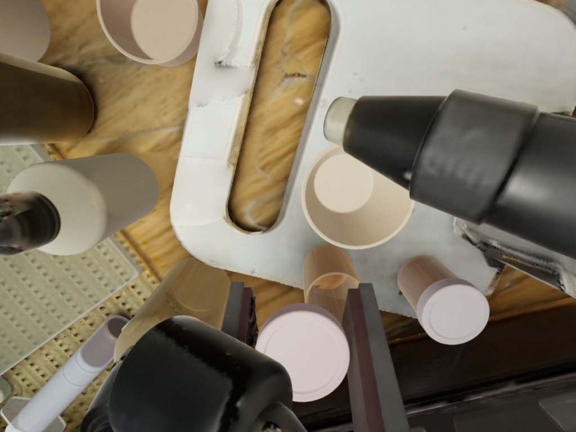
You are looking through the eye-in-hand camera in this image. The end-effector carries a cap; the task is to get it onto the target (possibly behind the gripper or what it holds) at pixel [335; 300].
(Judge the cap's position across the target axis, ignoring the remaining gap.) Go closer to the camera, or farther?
Farther.
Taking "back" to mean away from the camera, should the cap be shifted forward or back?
back
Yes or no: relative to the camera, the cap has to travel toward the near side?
No
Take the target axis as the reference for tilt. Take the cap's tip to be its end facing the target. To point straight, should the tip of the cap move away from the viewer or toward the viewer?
toward
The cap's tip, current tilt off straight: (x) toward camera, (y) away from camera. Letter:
y
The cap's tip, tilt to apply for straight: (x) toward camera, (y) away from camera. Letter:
x
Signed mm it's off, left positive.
12.4 mm
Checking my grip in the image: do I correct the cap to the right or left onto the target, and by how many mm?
Right, 12.4 mm
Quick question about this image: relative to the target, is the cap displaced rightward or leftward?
It's displaced leftward.
